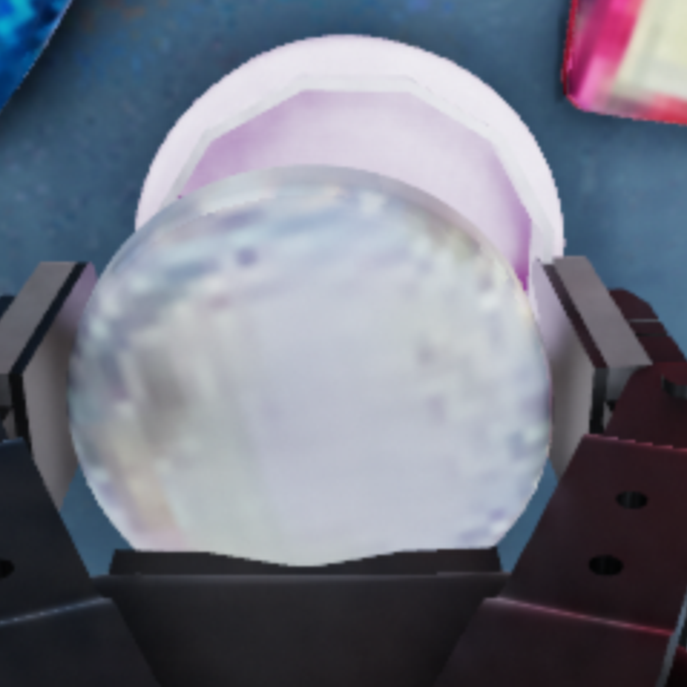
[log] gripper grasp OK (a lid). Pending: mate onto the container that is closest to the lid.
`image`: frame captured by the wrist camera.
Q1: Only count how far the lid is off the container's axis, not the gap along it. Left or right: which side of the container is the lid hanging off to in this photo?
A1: left
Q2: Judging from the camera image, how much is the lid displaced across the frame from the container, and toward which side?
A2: 6.3 mm toward the left
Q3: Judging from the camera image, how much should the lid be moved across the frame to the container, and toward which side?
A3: 6.3 mm toward the right
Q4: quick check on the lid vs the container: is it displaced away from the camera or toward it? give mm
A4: away from the camera, 12.4 mm
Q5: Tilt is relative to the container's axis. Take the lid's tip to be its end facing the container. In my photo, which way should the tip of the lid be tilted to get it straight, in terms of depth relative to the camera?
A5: Away from the camera
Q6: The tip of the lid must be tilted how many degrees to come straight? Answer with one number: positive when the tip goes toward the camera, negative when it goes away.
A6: -6.7°
